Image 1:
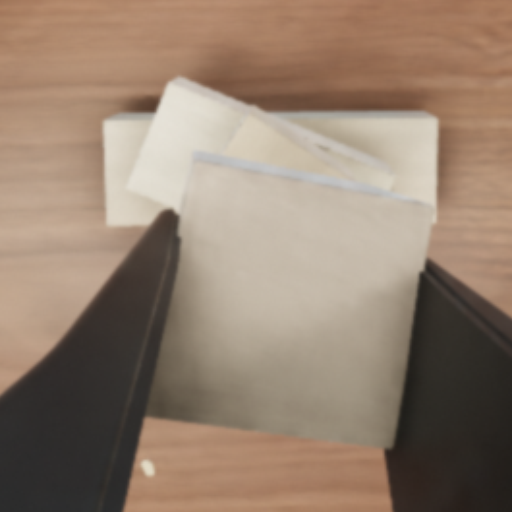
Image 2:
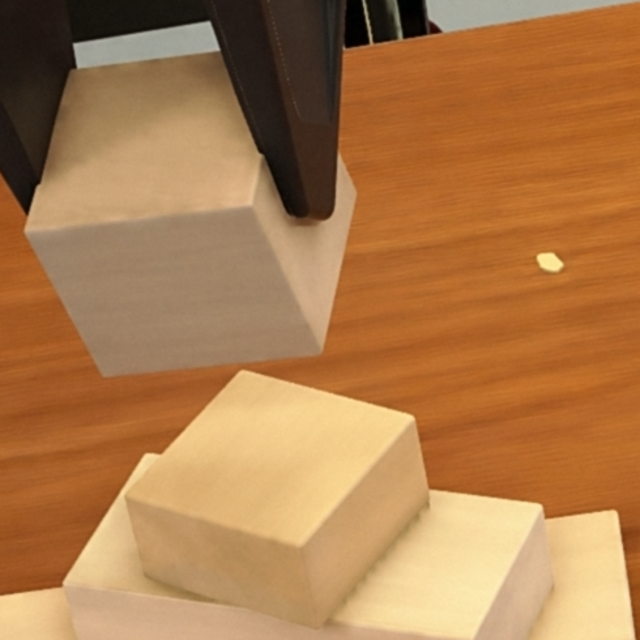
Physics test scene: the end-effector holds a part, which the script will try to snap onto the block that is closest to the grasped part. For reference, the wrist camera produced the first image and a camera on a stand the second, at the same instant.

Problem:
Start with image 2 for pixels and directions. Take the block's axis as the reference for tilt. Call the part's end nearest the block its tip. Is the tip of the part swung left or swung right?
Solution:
It's swung right.

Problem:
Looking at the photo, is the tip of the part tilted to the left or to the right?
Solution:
To the right.

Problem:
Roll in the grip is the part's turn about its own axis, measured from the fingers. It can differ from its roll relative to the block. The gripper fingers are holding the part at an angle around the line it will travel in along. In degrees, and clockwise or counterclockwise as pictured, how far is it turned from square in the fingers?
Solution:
1.9 degrees, clockwise

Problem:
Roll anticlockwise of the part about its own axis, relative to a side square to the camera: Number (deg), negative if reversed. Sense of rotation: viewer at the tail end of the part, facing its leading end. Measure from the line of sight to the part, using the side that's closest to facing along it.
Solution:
-28.6

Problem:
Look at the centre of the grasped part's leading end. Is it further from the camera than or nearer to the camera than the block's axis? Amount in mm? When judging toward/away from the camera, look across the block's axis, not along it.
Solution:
Nearer, 0.6 mm

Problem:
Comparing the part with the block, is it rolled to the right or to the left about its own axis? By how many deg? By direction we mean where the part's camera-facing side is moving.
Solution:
Right, 21.0°

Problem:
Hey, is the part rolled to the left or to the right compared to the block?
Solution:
Right

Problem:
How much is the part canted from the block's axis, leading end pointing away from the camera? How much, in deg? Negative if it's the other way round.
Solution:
7.3

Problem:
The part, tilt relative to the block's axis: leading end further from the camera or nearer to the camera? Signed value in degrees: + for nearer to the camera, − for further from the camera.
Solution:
-7.3
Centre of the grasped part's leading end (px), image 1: (263,252)
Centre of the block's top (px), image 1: (267,204)
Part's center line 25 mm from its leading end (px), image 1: (290,300)
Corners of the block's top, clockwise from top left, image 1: (248,111), (360,184), (285,295), (174,224)
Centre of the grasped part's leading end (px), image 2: (231,285)
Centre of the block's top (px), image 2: (269,453)
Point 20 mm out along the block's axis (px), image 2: (243,335)
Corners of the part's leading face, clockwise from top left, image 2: (143,216), (358,192), (324,358), (102,380)
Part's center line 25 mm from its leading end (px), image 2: (165,151)
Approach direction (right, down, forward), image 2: [0.13, 0.78, 0.62]
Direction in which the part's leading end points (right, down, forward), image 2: [0.28, 0.64, 0.71]
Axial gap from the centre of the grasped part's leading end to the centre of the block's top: 28.5 mm
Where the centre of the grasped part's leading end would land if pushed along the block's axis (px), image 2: (269,456)
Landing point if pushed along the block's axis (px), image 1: (267,201)
